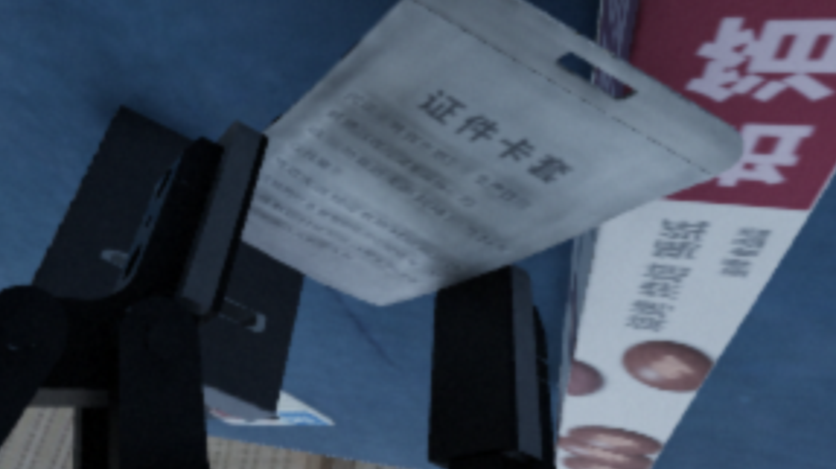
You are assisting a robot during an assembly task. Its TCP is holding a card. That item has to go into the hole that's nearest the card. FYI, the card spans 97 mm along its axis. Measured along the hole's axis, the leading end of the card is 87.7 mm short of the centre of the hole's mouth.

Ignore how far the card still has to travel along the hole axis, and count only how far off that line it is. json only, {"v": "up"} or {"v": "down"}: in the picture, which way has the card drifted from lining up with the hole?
{"v": "down"}

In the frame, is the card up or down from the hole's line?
It's down from the line in the frame.
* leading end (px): [287, 261]
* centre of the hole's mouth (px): [185, 289]
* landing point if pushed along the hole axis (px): [169, 338]
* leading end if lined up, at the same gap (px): [301, 199]
